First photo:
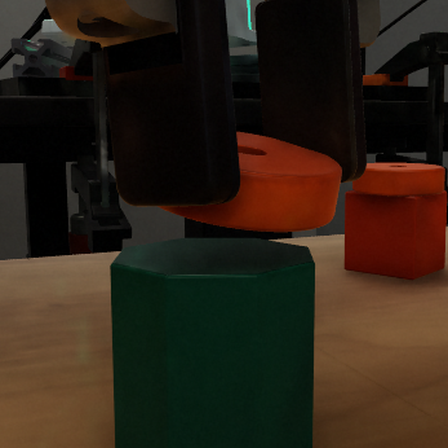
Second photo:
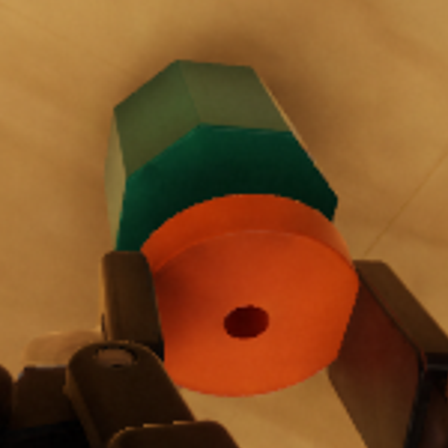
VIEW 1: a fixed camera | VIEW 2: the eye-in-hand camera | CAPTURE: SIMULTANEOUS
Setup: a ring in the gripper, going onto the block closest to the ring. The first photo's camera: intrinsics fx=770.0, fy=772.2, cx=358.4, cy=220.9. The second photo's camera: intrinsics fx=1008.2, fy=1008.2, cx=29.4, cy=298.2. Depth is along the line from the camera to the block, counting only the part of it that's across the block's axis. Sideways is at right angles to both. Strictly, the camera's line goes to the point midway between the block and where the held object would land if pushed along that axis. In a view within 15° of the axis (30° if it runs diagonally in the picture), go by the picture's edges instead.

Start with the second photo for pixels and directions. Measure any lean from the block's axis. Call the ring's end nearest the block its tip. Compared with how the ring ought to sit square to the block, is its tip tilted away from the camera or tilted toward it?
Toward it

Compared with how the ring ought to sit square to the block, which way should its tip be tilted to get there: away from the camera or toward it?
Away from the camera

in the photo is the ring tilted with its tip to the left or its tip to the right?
right

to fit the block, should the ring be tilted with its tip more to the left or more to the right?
left

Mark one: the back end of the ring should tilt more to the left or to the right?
right

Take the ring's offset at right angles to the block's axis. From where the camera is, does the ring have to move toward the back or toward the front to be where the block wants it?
front

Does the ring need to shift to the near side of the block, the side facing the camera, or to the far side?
near
